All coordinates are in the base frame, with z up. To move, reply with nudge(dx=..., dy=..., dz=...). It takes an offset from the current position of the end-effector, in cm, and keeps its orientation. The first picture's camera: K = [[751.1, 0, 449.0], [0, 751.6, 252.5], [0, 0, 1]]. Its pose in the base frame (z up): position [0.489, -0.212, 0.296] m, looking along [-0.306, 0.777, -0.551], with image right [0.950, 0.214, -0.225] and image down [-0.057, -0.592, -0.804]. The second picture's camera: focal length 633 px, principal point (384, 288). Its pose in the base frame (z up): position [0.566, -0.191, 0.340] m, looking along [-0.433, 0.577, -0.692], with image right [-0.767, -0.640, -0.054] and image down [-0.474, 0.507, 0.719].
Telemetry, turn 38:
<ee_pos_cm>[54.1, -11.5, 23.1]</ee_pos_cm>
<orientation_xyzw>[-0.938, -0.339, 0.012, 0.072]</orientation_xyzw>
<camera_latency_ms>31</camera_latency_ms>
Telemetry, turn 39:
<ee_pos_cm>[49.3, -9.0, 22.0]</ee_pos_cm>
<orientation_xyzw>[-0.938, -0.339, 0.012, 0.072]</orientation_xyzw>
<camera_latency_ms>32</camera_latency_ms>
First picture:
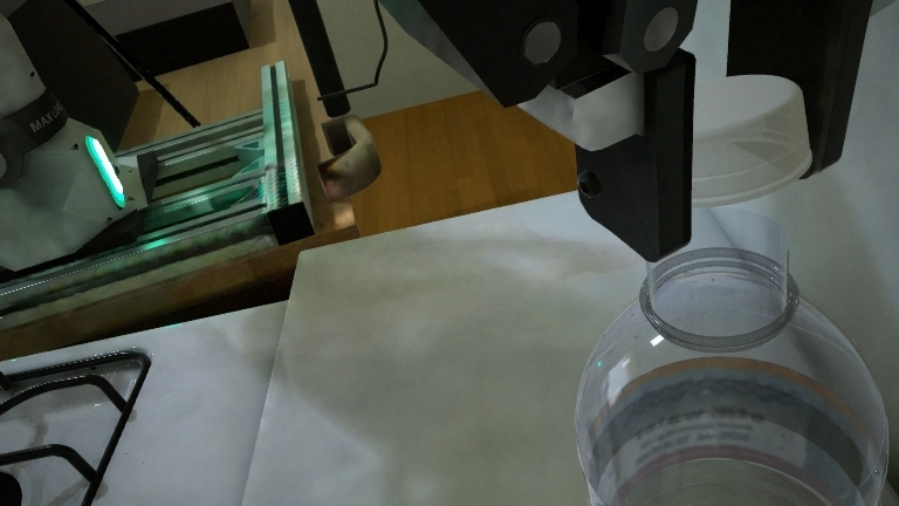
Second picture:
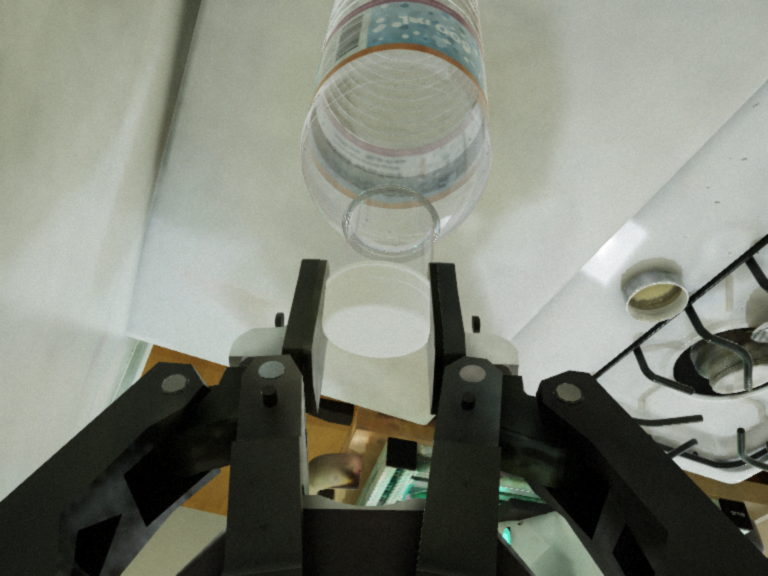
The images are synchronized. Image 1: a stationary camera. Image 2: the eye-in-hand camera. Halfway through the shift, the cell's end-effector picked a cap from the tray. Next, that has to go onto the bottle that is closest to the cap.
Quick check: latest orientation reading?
[-0.938, -0.339, 0.012, 0.072]
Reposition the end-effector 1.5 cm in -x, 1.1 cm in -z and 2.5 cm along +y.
nudge(dx=-1.5, dy=2.5, dz=-1.1)
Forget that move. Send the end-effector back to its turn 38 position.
nudge(dx=4.8, dy=-2.5, dz=1.1)
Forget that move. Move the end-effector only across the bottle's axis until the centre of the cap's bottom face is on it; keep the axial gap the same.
nudge(dx=-0.1, dy=-0.1, dz=0.0)
